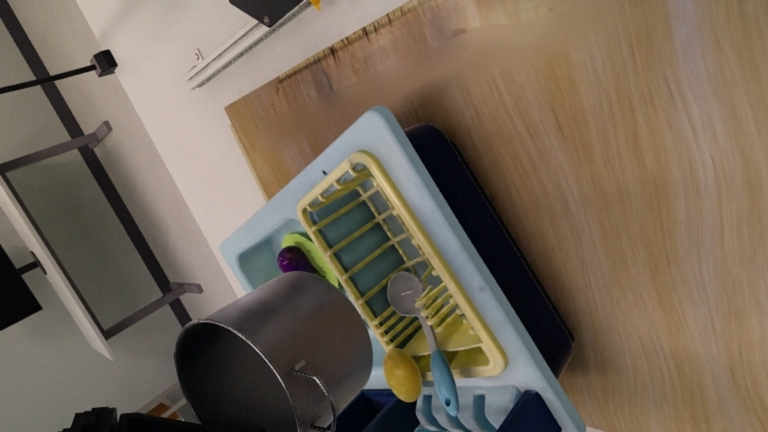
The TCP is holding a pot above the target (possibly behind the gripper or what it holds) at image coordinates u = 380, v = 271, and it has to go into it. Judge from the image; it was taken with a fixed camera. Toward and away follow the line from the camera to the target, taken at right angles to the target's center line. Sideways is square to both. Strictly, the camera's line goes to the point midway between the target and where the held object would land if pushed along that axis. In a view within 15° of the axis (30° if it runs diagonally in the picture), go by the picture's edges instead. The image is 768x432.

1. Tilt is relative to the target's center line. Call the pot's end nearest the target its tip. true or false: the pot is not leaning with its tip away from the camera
false
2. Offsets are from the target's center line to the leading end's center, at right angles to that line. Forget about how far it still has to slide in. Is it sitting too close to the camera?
Yes
